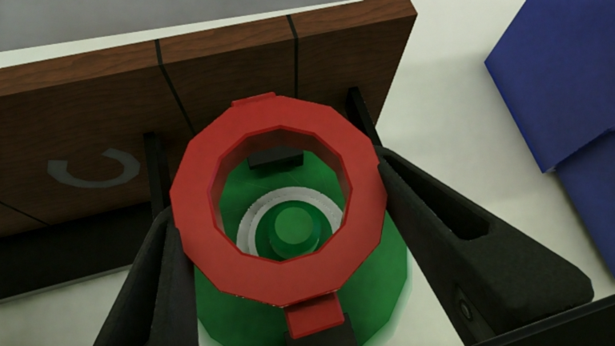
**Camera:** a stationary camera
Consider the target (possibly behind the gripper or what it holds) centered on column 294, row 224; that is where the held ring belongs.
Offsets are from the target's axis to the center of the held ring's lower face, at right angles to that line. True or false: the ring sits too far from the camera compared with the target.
True
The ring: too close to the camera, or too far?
Too far
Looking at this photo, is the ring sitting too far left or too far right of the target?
It's sitting too far left.
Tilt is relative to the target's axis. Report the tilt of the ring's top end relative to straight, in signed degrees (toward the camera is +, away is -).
+3°
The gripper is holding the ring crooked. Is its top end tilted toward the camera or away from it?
toward
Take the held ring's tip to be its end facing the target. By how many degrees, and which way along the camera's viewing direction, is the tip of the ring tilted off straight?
3° away from the camera
